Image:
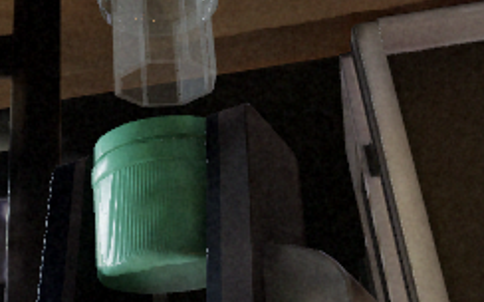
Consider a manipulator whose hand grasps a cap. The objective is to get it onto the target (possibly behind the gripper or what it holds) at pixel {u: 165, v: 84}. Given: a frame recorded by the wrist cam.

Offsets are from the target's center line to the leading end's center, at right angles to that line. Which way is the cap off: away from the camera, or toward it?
toward
